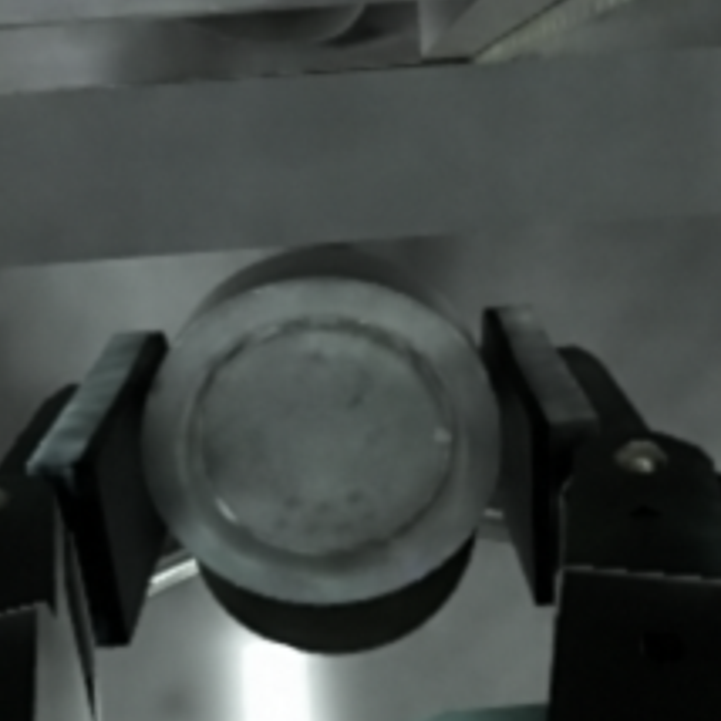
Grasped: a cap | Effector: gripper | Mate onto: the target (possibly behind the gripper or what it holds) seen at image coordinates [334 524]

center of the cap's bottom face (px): (326, 404)
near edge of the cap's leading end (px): (325, 247)
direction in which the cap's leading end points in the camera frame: [-0.05, -0.32, 0.95]
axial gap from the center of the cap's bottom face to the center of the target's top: 9.9 mm
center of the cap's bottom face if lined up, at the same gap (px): (335, 556)
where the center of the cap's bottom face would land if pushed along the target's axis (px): (327, 384)
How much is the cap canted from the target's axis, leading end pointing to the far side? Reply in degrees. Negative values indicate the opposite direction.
-8
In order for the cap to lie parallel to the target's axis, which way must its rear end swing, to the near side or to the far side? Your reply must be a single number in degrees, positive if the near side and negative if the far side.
8
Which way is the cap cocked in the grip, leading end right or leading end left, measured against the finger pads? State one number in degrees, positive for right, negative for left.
0
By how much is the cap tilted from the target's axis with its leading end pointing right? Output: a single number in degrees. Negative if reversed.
1
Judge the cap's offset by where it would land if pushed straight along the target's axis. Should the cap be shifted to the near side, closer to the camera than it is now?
No
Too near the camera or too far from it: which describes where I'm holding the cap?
Too near the camera.
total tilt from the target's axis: 8 degrees
